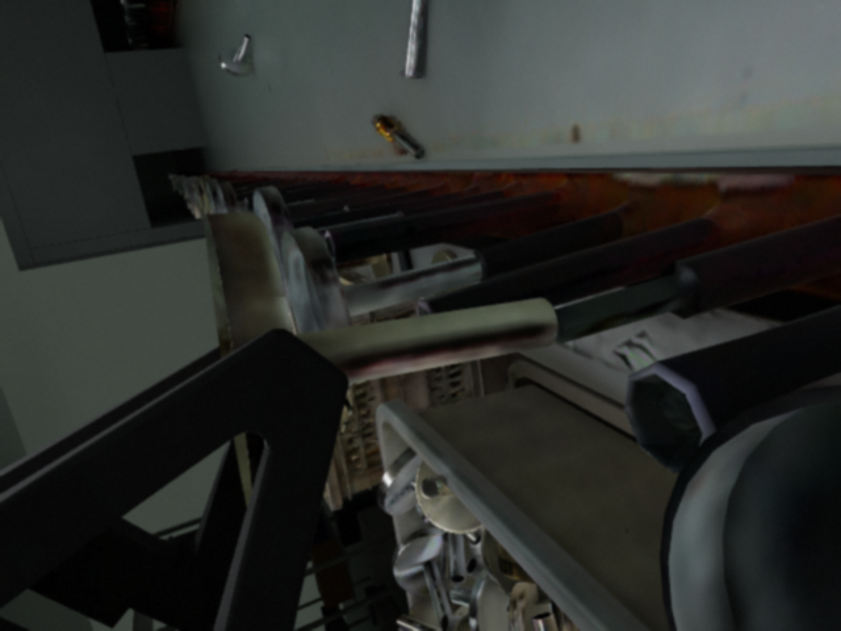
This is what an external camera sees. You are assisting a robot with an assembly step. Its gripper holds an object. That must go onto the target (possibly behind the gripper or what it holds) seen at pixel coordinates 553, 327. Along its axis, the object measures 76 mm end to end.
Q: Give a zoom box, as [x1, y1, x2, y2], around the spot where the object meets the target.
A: [430, 240, 600, 410]
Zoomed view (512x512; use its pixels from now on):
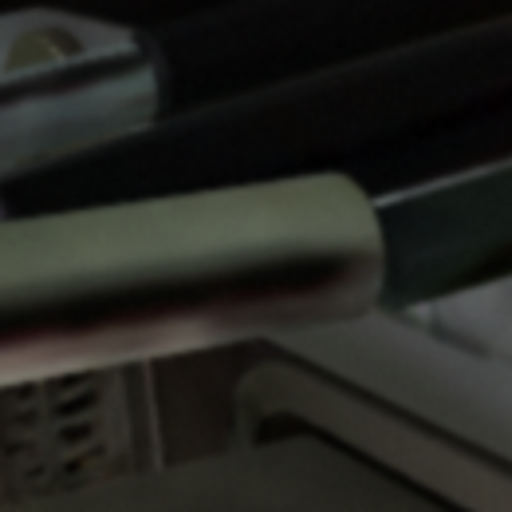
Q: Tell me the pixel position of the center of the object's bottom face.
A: (340, 246)
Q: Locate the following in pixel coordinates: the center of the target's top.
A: (370, 263)
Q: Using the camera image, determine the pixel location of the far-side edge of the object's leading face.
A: (302, 258)
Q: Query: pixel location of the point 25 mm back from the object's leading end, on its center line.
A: (72, 292)
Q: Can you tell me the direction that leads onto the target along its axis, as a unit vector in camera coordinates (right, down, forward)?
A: [0.90, -0.24, 0.36]
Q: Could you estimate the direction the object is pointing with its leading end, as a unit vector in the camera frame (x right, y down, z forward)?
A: [0.92, -0.14, 0.36]
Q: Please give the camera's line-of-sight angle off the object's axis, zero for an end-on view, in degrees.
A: 57°
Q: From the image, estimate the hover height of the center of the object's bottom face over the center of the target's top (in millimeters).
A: 0.9 mm
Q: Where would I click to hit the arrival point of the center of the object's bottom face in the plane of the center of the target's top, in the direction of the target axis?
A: (348, 243)
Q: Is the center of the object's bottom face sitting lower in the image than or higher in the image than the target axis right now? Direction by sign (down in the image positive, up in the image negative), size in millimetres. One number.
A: -2.1
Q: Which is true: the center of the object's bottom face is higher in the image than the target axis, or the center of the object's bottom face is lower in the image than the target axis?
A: higher
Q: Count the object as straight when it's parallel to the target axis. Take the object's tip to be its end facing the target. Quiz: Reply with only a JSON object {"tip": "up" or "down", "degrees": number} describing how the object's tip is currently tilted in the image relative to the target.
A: {"tip": "down", "degrees": 6}
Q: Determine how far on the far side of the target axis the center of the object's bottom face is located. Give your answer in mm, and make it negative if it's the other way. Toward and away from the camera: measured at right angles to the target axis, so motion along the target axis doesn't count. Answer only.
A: 2.3
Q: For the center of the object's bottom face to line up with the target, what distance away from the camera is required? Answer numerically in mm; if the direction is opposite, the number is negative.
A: -2.3
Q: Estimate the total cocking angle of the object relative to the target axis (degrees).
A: 6°
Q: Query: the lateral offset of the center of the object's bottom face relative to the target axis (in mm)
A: 3.1 mm
